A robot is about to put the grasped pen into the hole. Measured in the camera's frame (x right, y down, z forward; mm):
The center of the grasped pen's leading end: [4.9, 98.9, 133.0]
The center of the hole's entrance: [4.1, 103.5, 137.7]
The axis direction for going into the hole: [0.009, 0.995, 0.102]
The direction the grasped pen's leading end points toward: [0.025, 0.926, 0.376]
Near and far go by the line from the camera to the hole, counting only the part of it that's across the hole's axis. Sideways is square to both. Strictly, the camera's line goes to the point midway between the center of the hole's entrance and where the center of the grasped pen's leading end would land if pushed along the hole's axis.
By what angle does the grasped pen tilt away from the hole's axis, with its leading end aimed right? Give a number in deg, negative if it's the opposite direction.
0

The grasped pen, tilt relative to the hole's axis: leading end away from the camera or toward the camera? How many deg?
Away, 16 deg

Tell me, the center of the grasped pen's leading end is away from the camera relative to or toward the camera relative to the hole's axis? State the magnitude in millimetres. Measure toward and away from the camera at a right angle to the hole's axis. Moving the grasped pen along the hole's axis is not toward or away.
Toward, 4 mm

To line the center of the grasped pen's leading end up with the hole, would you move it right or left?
Left
